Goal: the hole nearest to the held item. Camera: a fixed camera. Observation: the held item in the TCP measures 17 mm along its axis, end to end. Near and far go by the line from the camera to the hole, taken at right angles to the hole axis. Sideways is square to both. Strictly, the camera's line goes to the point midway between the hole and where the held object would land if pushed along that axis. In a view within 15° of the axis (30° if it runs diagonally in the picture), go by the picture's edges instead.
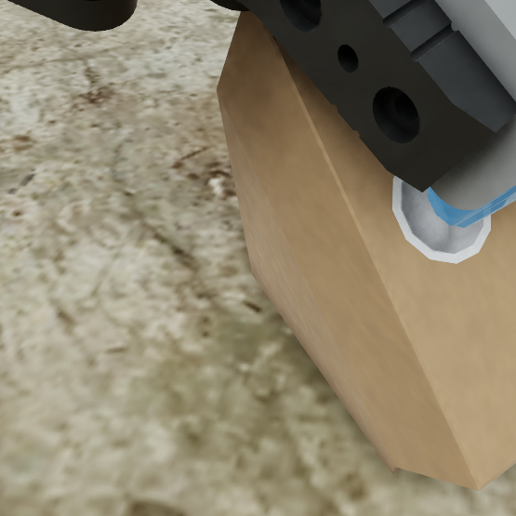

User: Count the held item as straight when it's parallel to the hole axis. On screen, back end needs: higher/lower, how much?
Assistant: Lower, 4°

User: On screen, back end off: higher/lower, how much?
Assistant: Higher, 4°
